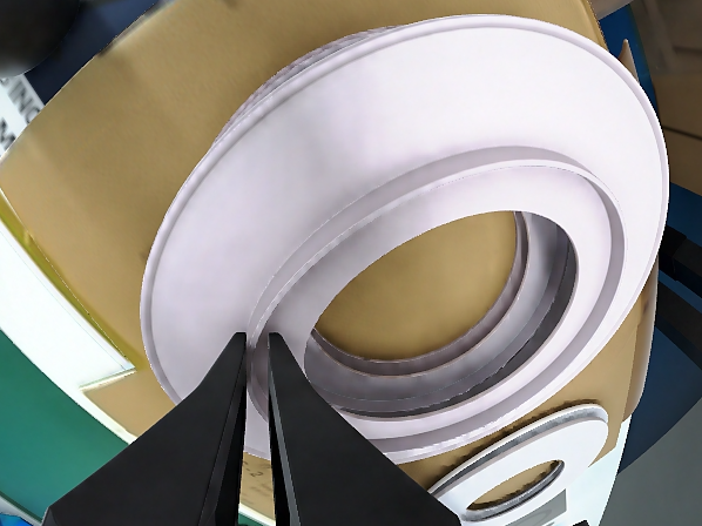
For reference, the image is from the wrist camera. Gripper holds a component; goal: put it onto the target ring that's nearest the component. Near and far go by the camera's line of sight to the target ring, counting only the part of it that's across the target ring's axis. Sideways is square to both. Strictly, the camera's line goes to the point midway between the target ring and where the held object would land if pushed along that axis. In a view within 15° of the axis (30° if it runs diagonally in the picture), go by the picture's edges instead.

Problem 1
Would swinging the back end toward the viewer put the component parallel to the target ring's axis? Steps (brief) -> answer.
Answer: If it were straight, the component would be seen about 48° from end-on
It's seen about 56° from end-on
Its back end leans 56 - 48 = 8° away from the viewer, so its leading end points toward the viewer
=> Yes
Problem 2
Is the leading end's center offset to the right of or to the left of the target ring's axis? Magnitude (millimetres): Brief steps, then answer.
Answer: Leading end at [452, 338], target ring at [434, 298]
Gap along the axis ≈ 24.1 mm
Pushed straight on, it lands at [429, 300]
Its miss has a component of 5.1 px to the left
Scale that way ≈ 2.59 px/mm
Offset = 5.1 / 2.59 = 2.0 mm
=> Left, 2.0 mm
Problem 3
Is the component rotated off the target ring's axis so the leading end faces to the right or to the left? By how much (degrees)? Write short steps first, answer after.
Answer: Leading end at [452, 338]
10 mm back along its center line: [463, 361]
If it were straight, that would be at [464, 357]
The difference has a component of 2.6 px to the left
At about 3.15 px/mm, that's 2.6 / 3.15 = 0.8 mm
Its back end leans asin(0.8 / 10) = 5° that way, so its leading end points to the right
=> Right, 5 deg
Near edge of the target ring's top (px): [338, 155]
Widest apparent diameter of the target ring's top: 340 px
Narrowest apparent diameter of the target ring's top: 267 px
